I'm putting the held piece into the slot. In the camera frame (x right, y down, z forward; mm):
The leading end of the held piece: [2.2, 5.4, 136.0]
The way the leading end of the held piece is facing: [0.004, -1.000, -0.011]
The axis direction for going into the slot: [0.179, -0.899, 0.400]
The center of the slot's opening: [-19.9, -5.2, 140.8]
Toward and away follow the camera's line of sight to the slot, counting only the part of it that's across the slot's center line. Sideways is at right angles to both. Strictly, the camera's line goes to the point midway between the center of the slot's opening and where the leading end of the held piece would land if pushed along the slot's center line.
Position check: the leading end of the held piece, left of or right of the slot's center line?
Right

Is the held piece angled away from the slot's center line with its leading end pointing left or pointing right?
Left

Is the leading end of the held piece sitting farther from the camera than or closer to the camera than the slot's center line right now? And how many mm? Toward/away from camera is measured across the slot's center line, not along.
Closer, 3.6 mm

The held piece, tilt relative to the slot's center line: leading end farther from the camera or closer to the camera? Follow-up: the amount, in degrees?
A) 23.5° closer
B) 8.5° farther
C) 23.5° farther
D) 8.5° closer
A
